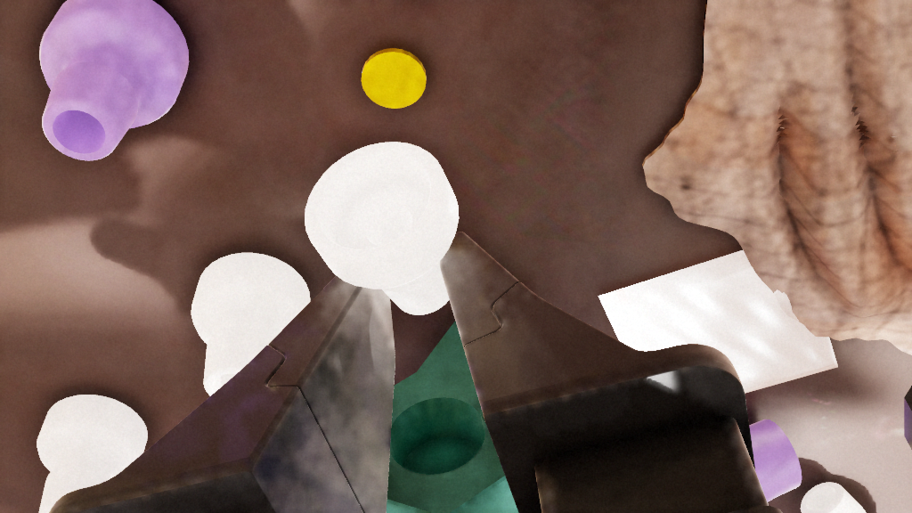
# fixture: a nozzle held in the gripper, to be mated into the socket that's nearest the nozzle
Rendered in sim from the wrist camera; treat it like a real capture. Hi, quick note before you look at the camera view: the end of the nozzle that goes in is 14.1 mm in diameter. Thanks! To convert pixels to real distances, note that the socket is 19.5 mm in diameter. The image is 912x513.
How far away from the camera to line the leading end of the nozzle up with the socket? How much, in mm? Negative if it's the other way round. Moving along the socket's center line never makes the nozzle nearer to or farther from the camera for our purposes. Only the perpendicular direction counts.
-8
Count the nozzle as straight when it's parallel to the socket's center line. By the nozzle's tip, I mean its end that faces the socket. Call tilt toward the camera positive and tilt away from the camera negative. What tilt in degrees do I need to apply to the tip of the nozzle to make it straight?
+14°
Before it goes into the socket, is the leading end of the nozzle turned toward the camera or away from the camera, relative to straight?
away
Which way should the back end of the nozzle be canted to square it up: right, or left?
It should be canted right.
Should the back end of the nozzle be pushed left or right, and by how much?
Right, 11°
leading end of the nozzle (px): (425, 288)
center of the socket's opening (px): (436, 434)
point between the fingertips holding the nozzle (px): (420, 258)
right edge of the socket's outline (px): (484, 423)
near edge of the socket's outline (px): (444, 472)
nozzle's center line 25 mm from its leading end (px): (379, 209)
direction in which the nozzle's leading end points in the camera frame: [0.28, 0.54, 0.79]
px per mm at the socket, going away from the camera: 3.9
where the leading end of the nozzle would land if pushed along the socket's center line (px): (450, 401)
